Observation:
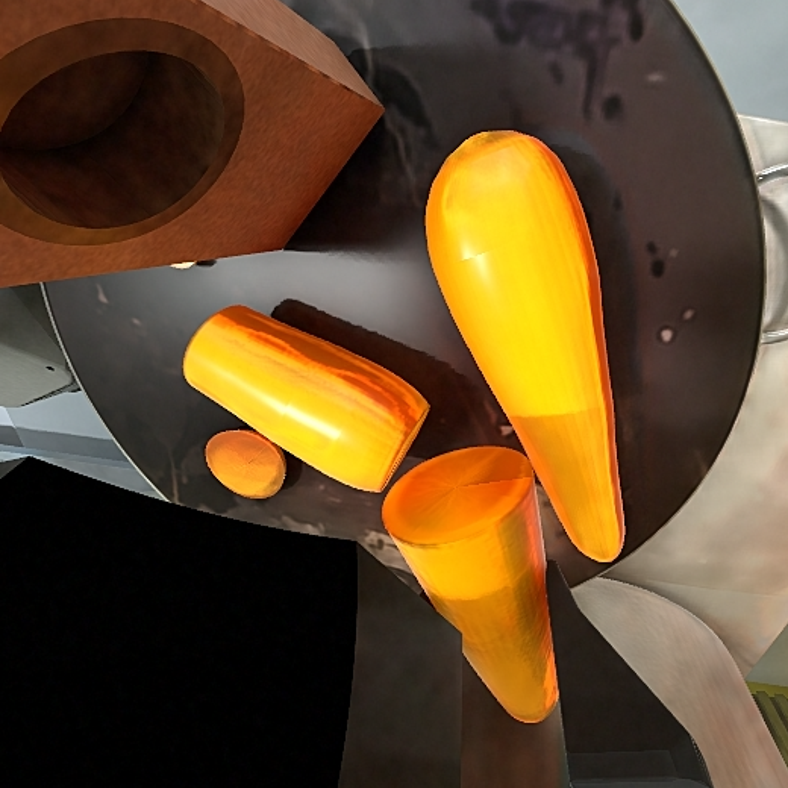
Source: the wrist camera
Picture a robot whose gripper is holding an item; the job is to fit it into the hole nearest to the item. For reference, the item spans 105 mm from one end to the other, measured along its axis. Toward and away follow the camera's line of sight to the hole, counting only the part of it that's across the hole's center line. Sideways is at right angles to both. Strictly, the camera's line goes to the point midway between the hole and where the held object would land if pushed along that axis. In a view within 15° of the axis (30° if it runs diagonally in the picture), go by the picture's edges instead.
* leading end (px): [456, 486]
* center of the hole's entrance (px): [133, 151]
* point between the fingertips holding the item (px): [496, 581]
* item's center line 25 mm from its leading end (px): [478, 549]
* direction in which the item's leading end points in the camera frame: [-0.25, -0.87, -0.44]
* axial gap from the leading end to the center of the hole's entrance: 107.3 mm
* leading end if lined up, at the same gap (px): [458, 484]
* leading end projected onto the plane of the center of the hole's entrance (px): [128, 153]
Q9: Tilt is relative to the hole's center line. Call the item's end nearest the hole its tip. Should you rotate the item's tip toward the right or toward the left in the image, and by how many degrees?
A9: Toward the left, 21°
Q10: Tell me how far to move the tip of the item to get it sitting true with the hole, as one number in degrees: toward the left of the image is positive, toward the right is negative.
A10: 21°
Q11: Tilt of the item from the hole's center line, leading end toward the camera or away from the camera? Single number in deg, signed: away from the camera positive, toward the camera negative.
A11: -16
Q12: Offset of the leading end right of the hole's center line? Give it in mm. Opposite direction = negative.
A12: -0.9
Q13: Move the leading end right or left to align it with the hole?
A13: right
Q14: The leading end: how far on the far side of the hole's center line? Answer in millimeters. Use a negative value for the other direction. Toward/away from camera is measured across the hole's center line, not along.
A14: -0.3
